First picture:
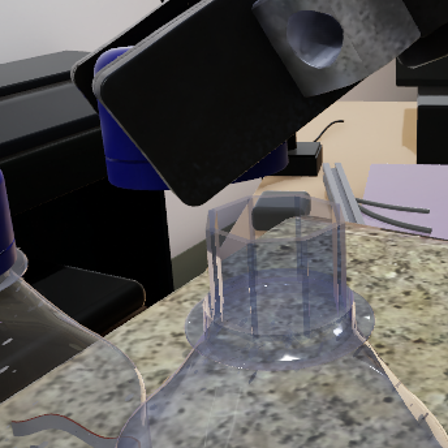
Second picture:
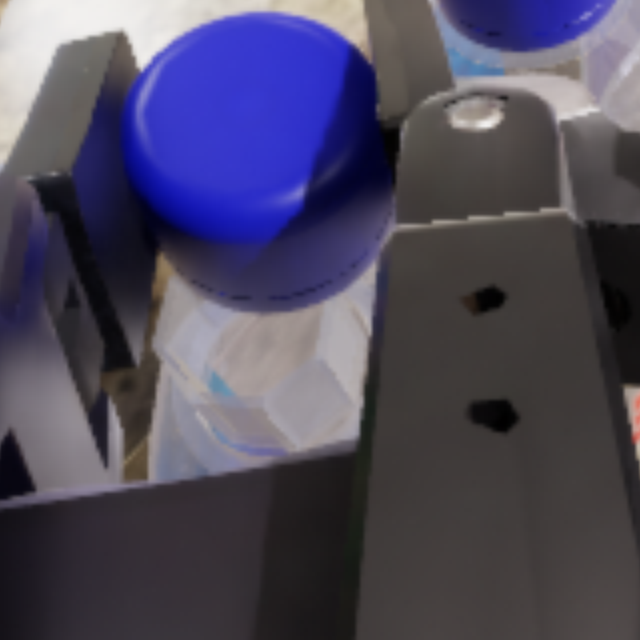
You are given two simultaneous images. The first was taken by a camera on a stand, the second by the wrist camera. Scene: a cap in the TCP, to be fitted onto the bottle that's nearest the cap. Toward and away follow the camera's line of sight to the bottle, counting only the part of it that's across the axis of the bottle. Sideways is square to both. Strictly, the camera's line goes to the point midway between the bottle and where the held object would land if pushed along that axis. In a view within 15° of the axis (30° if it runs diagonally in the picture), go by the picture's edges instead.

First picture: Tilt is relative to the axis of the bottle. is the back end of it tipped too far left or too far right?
left

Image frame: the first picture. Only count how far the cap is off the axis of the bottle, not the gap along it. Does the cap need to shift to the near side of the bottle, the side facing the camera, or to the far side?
near

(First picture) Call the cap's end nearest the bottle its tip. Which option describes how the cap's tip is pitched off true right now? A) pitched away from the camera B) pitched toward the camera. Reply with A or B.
B

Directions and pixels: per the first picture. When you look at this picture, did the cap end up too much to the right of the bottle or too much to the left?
left

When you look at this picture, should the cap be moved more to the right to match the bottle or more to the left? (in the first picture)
right
